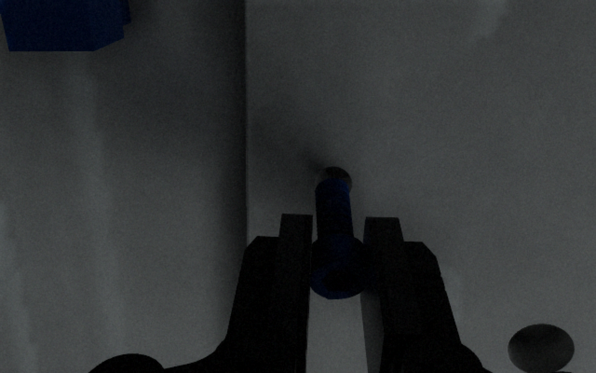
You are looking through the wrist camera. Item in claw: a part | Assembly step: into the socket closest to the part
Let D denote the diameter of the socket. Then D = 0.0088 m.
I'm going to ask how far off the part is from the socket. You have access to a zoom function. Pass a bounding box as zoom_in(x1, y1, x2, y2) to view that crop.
zoom_in(270, 140, 420, 290)
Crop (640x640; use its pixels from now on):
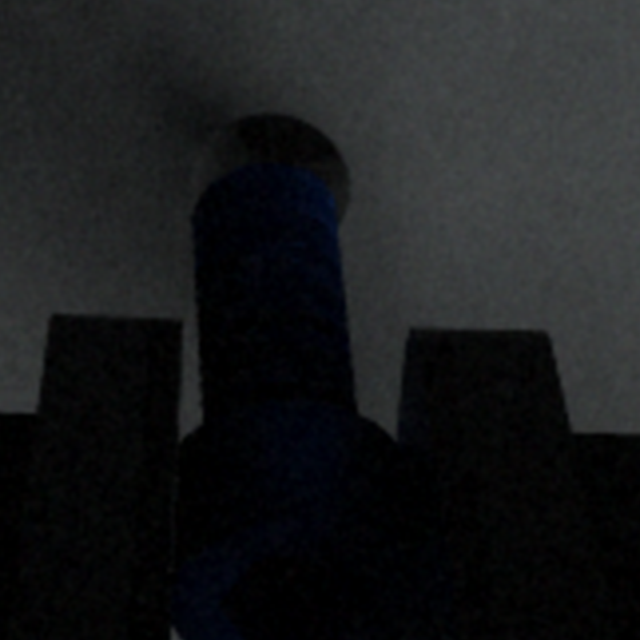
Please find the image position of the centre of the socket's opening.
(271, 186)
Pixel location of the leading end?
(263, 212)
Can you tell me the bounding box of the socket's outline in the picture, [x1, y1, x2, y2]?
[195, 115, 347, 255]
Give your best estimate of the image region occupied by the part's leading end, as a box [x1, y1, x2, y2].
[190, 158, 336, 264]
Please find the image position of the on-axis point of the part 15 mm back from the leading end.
(279, 405)
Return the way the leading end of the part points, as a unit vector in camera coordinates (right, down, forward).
[-0.01, -0.68, 0.73]
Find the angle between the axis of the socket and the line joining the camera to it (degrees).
25 degrees
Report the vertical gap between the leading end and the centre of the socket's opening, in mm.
4.7 mm
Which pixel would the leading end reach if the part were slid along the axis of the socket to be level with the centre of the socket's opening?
(271, 179)
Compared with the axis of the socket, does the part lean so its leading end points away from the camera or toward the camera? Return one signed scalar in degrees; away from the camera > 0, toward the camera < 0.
-16
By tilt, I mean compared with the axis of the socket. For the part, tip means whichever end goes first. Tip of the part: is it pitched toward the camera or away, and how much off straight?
Toward, 16°
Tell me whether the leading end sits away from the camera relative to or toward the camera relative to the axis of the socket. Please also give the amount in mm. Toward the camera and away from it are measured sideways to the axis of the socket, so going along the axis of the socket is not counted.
toward, 0.4 mm
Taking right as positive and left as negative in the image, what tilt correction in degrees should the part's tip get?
13°
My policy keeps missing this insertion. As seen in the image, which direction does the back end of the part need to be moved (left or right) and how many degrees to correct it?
Left, 13 degrees
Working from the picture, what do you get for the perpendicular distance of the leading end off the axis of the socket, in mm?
0.4 mm
